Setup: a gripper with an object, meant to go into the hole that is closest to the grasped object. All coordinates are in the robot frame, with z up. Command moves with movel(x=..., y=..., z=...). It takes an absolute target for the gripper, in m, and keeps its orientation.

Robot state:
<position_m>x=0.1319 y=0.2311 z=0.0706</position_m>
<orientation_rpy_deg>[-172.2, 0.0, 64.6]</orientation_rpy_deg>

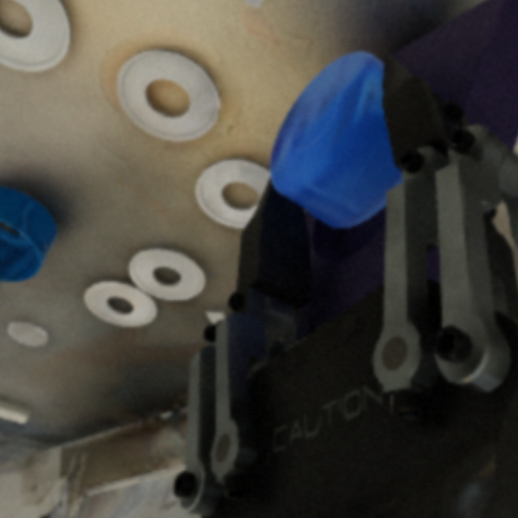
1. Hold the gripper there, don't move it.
movel(x=0.1319, y=0.2311, z=0.0706)
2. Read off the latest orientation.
[-172.2, 0.0, 64.6]
